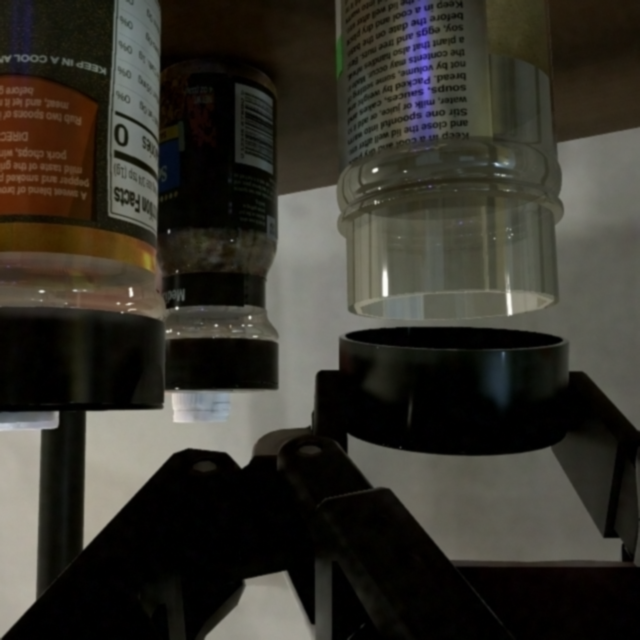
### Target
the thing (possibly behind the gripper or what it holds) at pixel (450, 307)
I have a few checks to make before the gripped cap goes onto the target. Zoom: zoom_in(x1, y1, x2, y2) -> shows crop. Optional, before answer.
zoom_in(260, 100, 640, 480)
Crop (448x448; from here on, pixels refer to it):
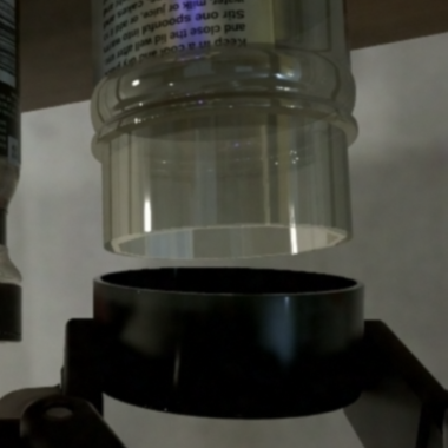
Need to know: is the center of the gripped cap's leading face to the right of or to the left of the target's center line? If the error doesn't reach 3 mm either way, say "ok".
ok
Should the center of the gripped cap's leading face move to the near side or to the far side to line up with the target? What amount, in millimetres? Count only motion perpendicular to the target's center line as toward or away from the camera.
1.9 mm to the far side
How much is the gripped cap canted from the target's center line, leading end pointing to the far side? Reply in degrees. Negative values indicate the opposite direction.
-12
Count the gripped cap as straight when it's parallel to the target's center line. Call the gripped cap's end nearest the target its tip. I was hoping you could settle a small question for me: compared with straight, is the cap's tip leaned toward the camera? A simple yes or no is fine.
Yes
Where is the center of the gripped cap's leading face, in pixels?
(224, 278)
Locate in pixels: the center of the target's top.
(224, 244)
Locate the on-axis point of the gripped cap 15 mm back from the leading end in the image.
(223, 350)
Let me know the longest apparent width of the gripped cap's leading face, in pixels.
272
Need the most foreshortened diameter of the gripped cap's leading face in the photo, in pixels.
28
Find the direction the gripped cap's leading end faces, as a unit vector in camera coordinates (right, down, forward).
[0.00, -1.00, -0.08]
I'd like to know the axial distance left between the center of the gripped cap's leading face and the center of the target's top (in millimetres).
7.3
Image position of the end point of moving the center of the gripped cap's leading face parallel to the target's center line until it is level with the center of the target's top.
(223, 243)
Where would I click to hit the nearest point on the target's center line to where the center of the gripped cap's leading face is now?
(226, 279)
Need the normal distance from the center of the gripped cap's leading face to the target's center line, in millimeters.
1.9
